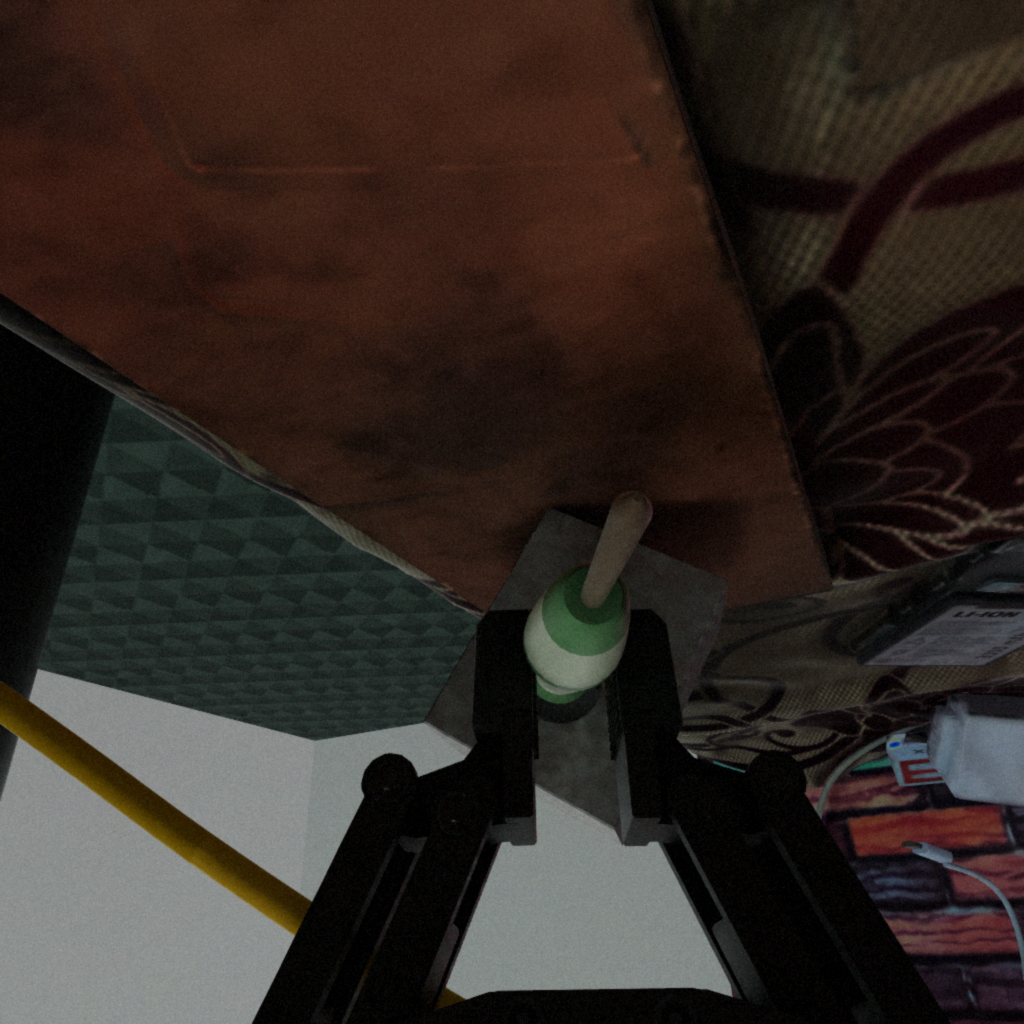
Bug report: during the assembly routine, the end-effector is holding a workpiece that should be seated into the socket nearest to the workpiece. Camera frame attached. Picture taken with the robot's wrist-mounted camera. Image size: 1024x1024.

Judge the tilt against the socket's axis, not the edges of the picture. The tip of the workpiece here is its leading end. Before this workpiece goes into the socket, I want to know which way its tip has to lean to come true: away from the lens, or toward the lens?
Toward the lens

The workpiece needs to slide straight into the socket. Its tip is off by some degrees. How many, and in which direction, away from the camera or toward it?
14.8 degrees, away from the camera.

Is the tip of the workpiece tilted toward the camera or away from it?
away

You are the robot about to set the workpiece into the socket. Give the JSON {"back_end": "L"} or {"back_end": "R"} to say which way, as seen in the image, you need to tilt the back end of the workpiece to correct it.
{"back_end": "L"}

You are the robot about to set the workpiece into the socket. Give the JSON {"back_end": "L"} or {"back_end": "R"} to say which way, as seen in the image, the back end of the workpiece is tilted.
{"back_end": "R"}

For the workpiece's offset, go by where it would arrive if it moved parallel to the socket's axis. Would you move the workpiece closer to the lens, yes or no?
Yes

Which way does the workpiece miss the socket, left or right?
right
